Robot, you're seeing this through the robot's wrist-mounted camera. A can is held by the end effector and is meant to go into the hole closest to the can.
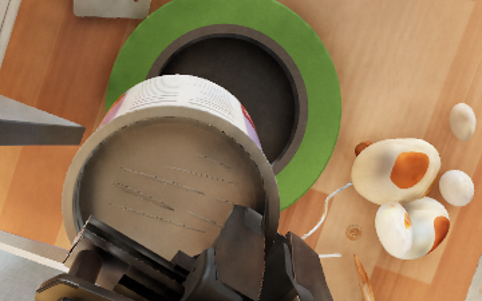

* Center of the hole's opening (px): (224, 109)
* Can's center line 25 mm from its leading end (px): (175, 179)
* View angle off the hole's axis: 4°
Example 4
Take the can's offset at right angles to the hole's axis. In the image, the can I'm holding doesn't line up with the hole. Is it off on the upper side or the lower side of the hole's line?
lower
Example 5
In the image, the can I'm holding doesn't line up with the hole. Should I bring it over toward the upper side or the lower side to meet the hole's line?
upper
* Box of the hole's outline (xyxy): [149, 33, 299, 184]
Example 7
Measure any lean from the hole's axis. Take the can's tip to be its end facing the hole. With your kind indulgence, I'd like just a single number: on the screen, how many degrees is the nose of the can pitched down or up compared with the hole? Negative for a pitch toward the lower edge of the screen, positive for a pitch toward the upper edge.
+16°
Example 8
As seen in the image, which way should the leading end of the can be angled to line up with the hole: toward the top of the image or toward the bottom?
bottom
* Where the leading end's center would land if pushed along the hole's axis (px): (179, 153)
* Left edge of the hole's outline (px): (149, 109)
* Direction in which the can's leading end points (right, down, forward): [-0.01, -0.37, 0.93]
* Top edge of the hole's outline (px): (224, 32)
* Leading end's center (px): (178, 156)
